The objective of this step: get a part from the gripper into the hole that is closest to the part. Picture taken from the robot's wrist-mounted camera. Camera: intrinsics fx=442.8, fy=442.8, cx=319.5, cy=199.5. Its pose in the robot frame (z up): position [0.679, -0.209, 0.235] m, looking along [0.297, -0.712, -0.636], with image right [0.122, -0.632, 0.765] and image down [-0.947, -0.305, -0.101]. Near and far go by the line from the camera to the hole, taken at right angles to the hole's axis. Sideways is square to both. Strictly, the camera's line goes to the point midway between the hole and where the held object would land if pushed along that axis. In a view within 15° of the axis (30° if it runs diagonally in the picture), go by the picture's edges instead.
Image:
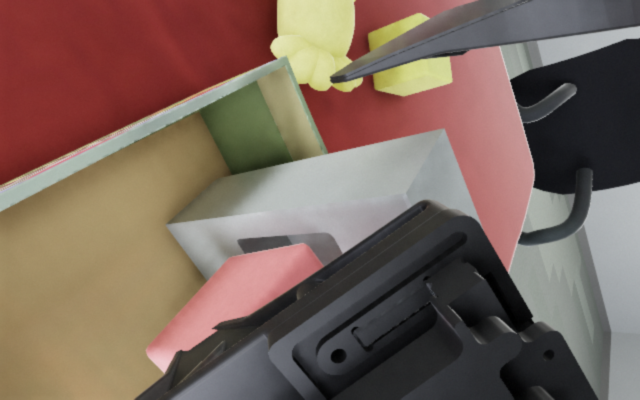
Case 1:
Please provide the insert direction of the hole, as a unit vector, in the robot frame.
[0.81, -0.59, 0.00]
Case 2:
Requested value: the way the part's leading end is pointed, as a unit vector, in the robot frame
[0.81, -0.58, 0.05]
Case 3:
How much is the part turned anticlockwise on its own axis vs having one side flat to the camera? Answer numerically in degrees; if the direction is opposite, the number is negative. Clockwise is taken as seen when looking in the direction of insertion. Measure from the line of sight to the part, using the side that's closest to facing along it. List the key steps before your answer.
Across its leading end, its midline runs from (265, 248) to (336, 339)
Square to the camera, that would run from (252, 258) to (354, 334)
So it's rolled about 30° clockwise
Final answer: -30
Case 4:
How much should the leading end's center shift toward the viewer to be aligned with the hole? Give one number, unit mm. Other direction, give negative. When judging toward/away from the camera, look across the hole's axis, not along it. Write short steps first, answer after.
Leading end at (302, 295), hole at (309, 285)
Gap along the axis ≈ 7.4 mm
Pushed straight in, it lands at (310, 284)
Its miss has a component of 1.1 px toward the viewer
Scale that way ≈ 1.09 px/mm
Offset = 1.1 / 1.09 = 1.0 mm
Final answer: -1.0
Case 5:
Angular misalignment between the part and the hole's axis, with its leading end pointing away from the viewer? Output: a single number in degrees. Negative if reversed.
-2
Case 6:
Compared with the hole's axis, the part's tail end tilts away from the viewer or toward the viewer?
Away
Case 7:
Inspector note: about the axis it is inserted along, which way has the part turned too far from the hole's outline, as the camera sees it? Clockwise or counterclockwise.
counterclockwise
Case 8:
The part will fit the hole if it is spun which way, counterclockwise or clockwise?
clockwise
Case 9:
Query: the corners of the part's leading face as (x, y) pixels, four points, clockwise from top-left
(231, 255), (307, 240), (382, 341), (298, 337)
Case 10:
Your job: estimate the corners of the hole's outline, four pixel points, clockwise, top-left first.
(234, 239), (330, 231), (388, 335), (293, 325)
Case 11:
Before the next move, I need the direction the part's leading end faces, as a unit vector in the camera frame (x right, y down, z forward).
[0.50, -0.60, 0.62]
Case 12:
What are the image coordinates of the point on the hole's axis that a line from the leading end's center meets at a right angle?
(301, 296)
